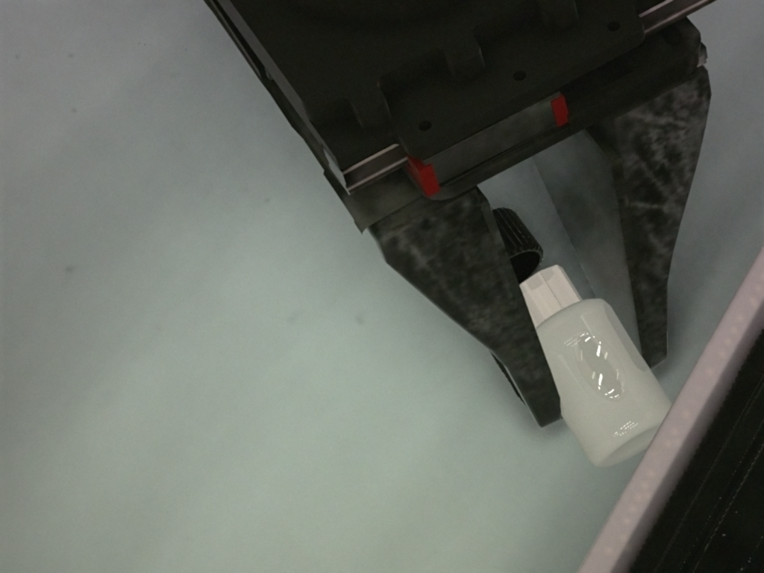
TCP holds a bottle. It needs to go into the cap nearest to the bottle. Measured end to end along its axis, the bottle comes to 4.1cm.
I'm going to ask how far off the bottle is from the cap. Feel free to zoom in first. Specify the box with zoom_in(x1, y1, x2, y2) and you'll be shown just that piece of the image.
zoom_in(410, 130, 750, 470)
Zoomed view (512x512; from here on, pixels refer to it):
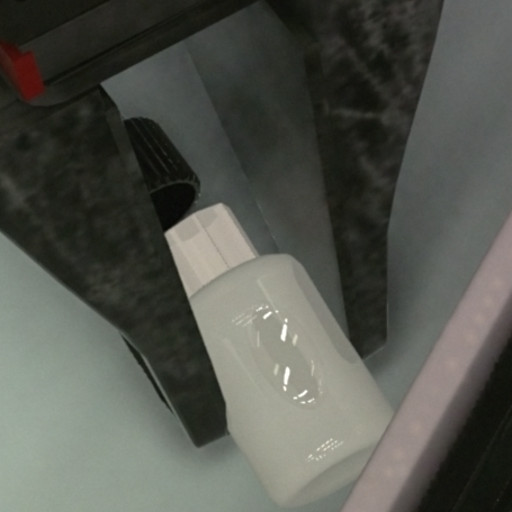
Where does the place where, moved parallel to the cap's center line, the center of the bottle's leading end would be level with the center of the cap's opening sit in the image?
[160, 182]
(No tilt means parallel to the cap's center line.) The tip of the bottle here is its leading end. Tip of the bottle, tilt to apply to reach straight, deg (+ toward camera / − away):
-9°
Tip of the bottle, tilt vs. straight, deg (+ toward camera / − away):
9°
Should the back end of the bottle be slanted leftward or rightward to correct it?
It should be slanted rightward.
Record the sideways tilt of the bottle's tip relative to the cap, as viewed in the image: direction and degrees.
Right, 3°
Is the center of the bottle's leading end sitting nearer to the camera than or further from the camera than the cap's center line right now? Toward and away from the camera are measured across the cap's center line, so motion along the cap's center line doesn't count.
nearer
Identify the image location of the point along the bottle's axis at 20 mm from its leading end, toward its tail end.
[265, 346]
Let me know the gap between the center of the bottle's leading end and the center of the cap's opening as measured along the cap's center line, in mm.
8.4
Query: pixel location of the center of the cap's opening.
[154, 214]
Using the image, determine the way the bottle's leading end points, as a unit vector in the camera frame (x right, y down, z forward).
[-0.49, -0.82, 0.28]
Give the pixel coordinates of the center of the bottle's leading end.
[191, 227]
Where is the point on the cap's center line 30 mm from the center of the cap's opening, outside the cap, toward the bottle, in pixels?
[266, 375]
